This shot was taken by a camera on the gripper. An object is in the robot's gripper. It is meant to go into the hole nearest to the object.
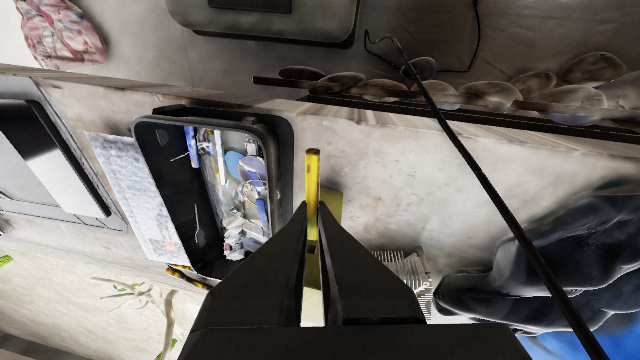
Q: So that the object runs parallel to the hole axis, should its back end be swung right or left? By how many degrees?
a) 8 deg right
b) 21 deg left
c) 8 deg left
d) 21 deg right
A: a
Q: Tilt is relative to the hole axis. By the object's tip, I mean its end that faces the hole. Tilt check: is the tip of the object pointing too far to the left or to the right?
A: right
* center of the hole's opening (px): x=310, y=249
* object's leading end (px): x=312, y=237
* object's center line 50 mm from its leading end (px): x=312, y=170
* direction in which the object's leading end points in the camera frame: [-0.02, 0.87, 0.50]
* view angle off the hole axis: 40 deg
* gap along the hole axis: 12 mm
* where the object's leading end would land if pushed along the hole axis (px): x=310, y=249
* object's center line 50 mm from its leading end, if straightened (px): x=325, y=171
